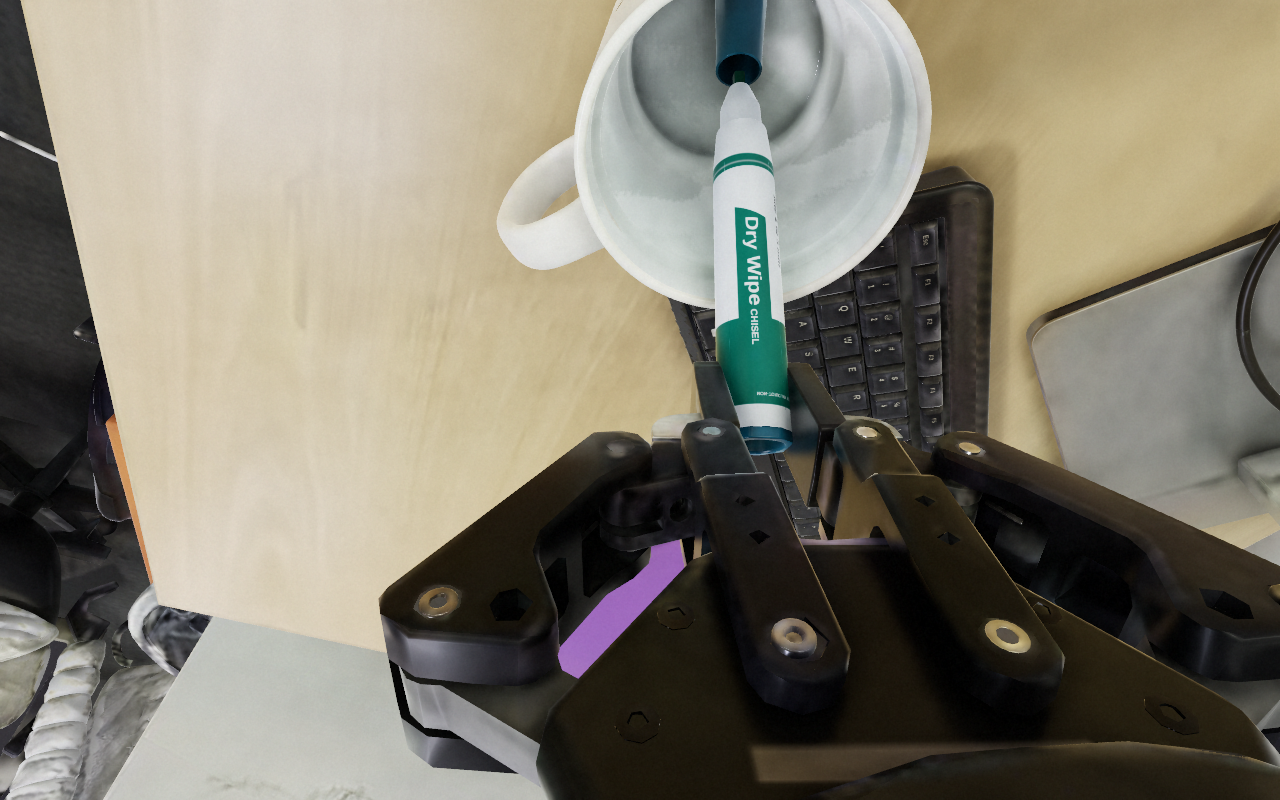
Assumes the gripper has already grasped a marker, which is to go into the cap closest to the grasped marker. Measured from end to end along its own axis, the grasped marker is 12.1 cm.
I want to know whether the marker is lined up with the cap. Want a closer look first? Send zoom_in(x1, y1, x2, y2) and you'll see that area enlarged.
zoom_in(680, 50, 790, 160)
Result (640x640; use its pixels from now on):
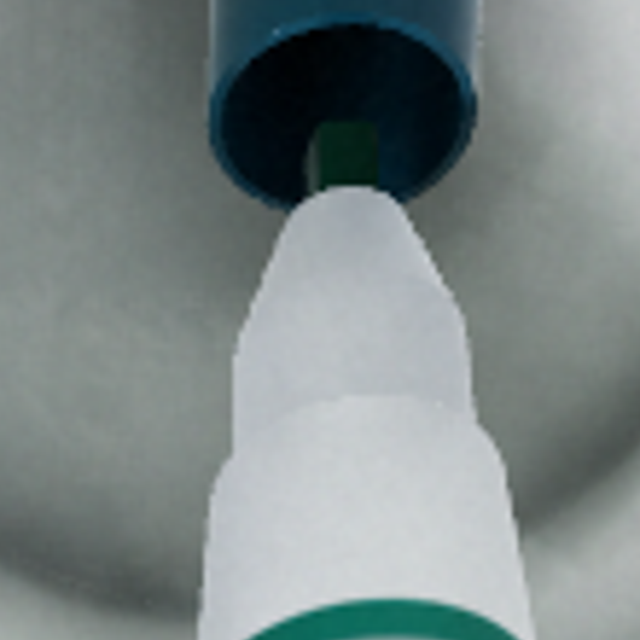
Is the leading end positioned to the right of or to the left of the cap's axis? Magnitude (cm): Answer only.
0.0 cm
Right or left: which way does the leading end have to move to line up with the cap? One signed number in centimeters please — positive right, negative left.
0.0
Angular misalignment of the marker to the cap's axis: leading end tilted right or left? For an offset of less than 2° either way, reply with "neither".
Left
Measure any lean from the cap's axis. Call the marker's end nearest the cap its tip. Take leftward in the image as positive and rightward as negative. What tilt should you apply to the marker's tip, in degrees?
-3°
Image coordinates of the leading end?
(337, 131)
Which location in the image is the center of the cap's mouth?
(341, 119)
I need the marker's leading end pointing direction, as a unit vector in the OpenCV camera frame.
[0.01, -0.95, 0.30]
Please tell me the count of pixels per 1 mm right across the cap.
18.8
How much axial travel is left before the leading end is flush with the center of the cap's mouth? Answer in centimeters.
0.1 cm
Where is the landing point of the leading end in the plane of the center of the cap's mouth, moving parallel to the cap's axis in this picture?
(337, 121)
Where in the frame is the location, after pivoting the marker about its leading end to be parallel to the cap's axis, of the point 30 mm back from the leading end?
(321, 609)
